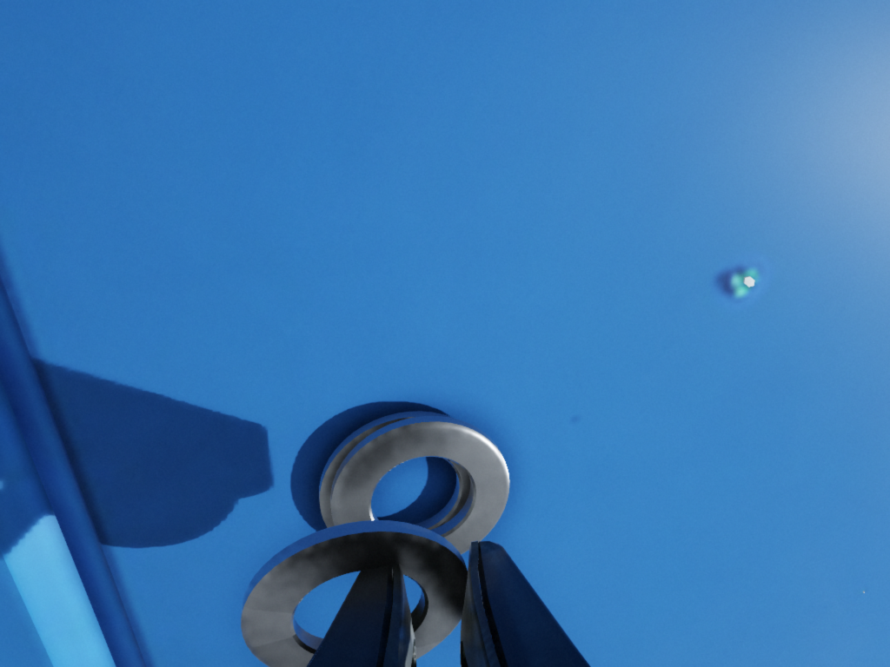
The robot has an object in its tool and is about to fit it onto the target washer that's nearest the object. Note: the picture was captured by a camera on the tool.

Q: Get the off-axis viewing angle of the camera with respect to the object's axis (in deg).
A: 53°

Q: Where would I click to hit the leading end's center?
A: (358, 598)

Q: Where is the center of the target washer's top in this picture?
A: (423, 501)

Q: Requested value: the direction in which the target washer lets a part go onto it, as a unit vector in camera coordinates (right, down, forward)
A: [-0.21, -0.43, 0.88]

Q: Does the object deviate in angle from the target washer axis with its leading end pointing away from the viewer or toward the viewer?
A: toward

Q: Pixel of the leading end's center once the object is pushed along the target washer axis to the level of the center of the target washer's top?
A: (343, 498)

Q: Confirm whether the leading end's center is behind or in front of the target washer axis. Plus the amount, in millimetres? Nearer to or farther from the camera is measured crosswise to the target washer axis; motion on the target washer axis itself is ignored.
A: in front, 4.5 mm

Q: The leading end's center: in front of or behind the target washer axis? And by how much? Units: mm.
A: in front, 4.5 mm

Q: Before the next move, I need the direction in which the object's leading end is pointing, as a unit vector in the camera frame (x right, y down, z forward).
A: [-0.22, -0.54, 0.81]
